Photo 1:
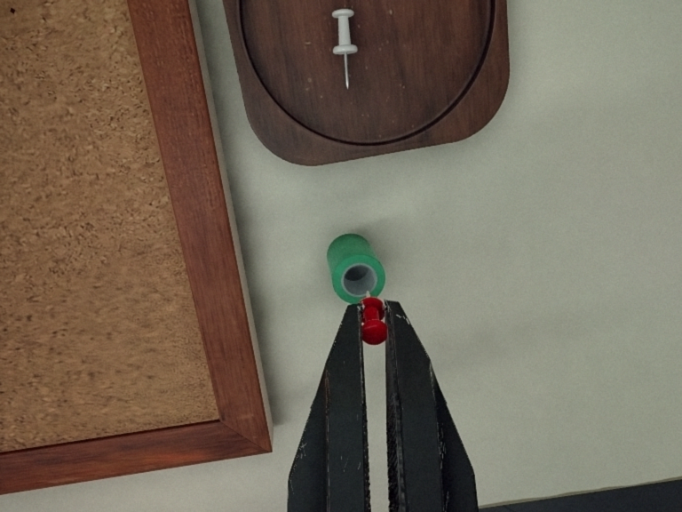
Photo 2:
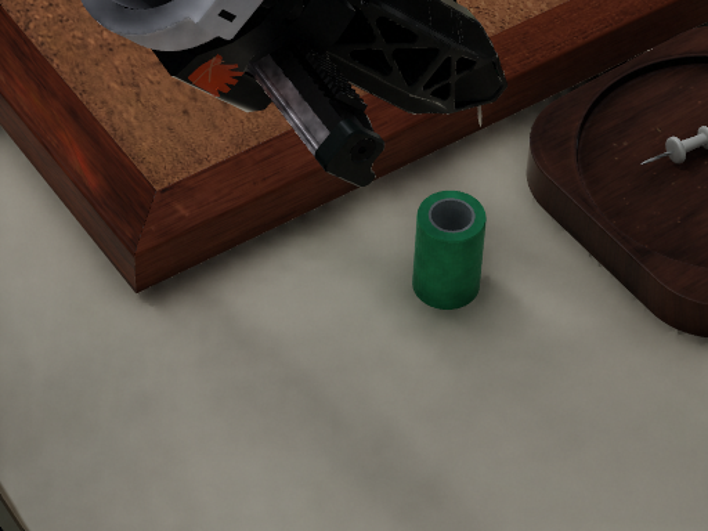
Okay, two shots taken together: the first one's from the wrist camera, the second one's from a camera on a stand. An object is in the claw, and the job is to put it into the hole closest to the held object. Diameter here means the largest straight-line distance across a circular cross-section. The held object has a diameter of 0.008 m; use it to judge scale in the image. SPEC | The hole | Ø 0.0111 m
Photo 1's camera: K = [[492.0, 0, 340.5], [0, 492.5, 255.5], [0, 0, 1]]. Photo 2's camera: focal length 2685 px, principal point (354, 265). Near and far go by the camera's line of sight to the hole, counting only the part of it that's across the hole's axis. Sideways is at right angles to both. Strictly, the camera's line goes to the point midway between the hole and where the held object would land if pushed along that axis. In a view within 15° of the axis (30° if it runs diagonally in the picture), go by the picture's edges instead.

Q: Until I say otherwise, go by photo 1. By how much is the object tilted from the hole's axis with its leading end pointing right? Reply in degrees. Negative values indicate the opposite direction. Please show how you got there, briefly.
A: Leading end at (367, 290)
20 mm back along its center line: (373, 326)
If it were straight, that would be at (379, 320)
The difference has a component of 8.0 px left
At about 4.04 px/mm, that's 8.0 / 4.04 = 2.0 mm
Its tail end leans asin(2.0 / 20) = 6° that way, so its leading end points right
Answer: +6
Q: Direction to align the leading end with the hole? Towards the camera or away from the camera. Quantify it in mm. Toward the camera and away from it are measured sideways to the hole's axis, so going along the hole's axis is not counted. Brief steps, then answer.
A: Photo 1: leading end at (367, 290), hole at (359, 280)
Photo 2: leading end at (480, 126), hole at (451, 215)
Let g be the gap along the axis, d the offset away from photo 1's camera, and s the offset to the right in photo 1
s ≈ 1.2 mm
In photo 1 it looks 3.6 mm out along the axis: 0.37 g + 0.93 d - 0.01 s = 3.6
In photo 2 it looks 23.8 mm out along the axis: 0.67 g - 0.59 d - 0.44 s = 23.8
Solving: g = 29.4 mm, d = -7.8 mm
Answer: away, 7.8 mm
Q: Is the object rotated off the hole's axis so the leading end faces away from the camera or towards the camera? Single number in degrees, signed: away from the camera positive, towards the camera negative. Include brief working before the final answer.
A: If it were straight, the object would be seen about 23° from end-on
It's seen about 27° from end-on
Its tail end leans 27 - 23 = 4° away from the camera, so its leading end points towards the camera
Answer: -4
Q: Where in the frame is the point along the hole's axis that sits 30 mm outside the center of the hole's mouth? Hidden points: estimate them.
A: (373, 316)
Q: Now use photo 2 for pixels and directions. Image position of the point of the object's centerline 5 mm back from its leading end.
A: (479, 112)
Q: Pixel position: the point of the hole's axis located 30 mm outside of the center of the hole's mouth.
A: (458, 138)
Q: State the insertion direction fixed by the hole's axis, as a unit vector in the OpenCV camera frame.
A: [-0.03, 0.66, 0.75]
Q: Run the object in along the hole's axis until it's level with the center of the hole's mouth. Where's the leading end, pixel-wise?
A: (473, 201)
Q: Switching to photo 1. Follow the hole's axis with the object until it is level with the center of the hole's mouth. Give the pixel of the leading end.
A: (354, 259)
